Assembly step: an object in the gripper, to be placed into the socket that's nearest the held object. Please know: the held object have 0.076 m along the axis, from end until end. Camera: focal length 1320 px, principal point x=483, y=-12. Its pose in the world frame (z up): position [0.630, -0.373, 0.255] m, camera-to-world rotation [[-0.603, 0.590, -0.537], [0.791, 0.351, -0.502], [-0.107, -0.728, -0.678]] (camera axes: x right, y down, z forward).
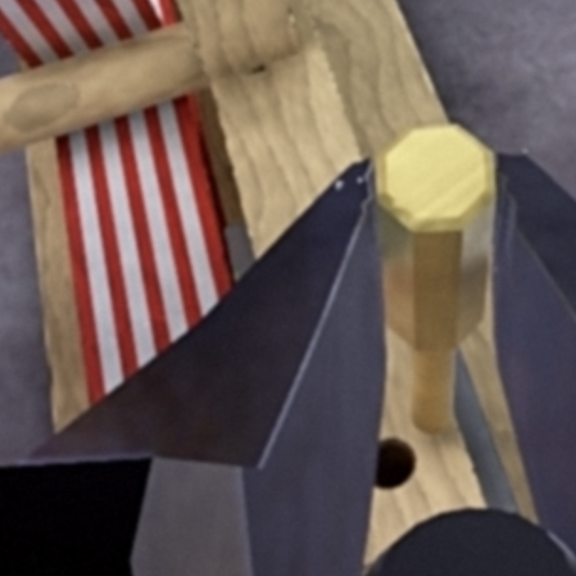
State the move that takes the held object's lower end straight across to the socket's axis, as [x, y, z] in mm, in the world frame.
[8.4, -1.3, 0.0]
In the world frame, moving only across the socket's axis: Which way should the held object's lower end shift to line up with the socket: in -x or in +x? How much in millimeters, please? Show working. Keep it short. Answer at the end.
Move right ≈ -7.6 mm, along [-0.82, 0.58, 0.00]
Move away from the camera ≈ -3.8 mm, along [-0.58, -0.82, 0.00]
x: -7.6 × -0.82 + -3.8 × -0.58 = 8.4 mm
So: 8.4 mm +x
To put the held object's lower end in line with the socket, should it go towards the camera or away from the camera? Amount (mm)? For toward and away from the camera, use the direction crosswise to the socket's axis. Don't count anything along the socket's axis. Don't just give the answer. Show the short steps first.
Leading end at x=431, y=416, socket at x=389, y=463
Gap along the axis ≈ 1.9 mm
Pushed straight in, it lands at x=433, y=422
Its miss has a component of 24.0 px away from the camera
Scale that way ≈ 6.36 px/mm
Offset = 24.0 / 6.36 = 3.8 mm
So: 3.8 mm towards
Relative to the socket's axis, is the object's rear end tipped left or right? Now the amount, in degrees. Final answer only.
4° right
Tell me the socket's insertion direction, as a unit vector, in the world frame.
[0.00, 0.00, -1.00]
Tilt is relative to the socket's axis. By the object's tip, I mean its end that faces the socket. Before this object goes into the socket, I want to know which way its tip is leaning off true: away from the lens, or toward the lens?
Away from the lens
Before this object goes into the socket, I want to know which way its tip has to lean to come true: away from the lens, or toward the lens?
Toward the lens
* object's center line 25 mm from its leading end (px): x=432, y=355
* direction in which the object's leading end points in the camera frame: [-0.04, 0.58, 0.82]
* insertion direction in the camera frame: [0.11, 0.73, 0.68]
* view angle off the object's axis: 17°
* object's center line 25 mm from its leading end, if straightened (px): x=405, y=319
